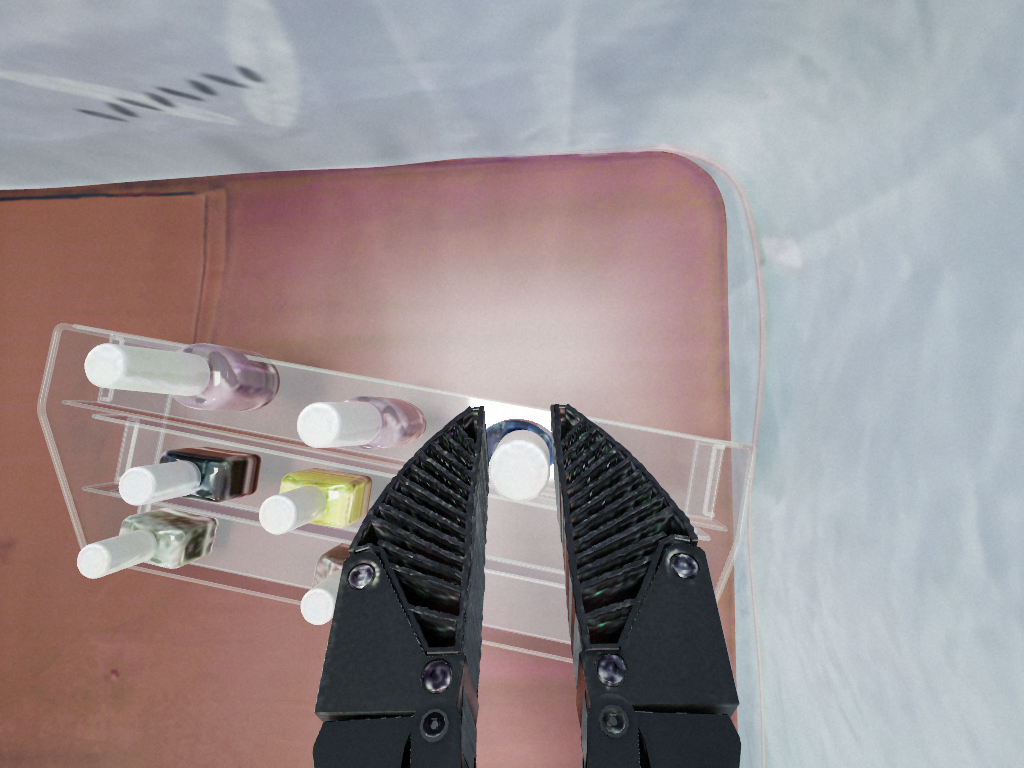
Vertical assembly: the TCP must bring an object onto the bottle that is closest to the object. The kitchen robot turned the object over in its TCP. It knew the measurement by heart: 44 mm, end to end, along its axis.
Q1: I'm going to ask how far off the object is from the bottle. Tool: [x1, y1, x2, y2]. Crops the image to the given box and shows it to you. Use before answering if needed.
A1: [450, 400, 570, 520]
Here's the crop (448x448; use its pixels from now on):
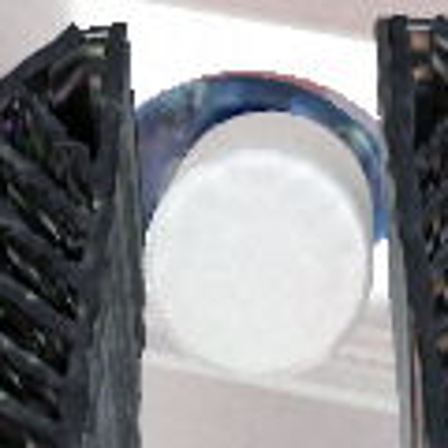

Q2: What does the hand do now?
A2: Move the object 3.9 mm to the left. Then push it straight on.
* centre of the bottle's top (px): (226,211)
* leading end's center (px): (270,213)
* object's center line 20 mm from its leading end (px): (265,233)
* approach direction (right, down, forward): [0.06, 0.06, 1.00]
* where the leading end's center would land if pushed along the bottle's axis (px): (271,212)
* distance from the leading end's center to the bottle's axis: 3.9 mm
